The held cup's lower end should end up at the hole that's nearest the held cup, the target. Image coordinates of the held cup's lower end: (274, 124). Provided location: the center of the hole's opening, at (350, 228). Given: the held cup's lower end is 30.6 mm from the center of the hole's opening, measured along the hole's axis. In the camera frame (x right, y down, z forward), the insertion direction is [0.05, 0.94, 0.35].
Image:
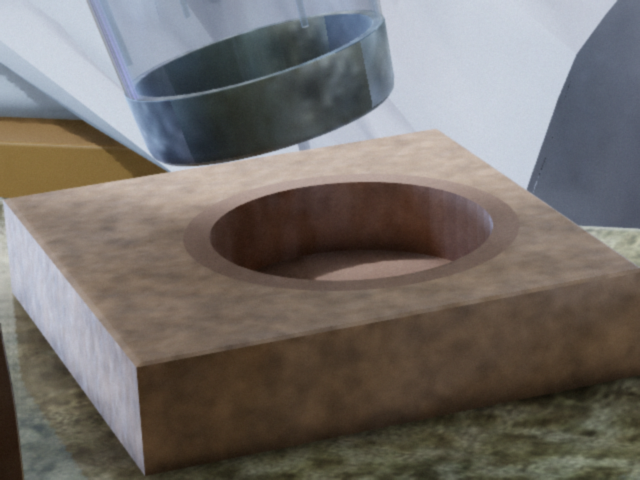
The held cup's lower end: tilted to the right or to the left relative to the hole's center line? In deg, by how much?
right, 13 deg
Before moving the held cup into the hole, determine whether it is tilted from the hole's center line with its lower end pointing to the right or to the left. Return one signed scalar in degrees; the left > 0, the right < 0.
-13
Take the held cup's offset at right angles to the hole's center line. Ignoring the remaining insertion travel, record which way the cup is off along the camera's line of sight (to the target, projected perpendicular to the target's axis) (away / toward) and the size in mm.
Away, 4 mm
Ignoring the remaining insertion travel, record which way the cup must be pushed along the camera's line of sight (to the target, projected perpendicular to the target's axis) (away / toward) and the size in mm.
Toward, 4 mm
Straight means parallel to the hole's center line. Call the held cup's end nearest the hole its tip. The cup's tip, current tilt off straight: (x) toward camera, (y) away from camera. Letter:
x
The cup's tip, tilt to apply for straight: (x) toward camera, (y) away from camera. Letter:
y
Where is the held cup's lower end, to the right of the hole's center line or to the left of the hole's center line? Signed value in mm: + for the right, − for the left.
-20
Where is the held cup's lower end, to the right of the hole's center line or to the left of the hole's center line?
left
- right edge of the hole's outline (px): (492, 221)
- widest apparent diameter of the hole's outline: 283 px
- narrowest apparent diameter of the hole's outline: 98 px
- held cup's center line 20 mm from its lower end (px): (254, 56)
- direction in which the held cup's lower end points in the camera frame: [0.27, 0.92, 0.27]
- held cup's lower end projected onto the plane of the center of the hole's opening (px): (280, 227)
